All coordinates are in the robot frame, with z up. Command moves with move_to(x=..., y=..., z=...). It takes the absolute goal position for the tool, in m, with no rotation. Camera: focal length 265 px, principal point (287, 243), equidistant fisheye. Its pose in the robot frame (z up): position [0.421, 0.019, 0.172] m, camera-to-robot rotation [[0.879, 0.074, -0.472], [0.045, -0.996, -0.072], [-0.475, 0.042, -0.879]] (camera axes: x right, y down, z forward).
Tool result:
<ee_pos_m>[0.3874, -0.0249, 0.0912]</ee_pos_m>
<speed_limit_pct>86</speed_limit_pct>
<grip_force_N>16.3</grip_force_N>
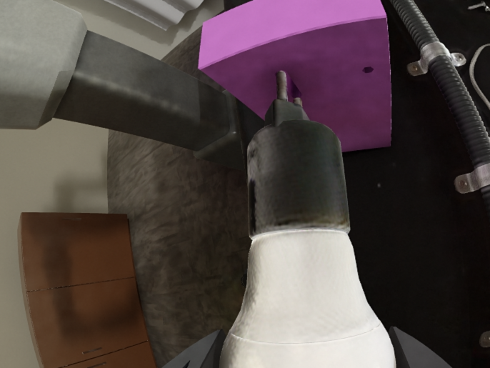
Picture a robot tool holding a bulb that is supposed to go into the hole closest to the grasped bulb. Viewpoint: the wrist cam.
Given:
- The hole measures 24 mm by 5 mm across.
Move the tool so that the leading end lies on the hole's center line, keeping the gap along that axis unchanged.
move_to(x=0.3863, y=-0.0251, z=0.0887)
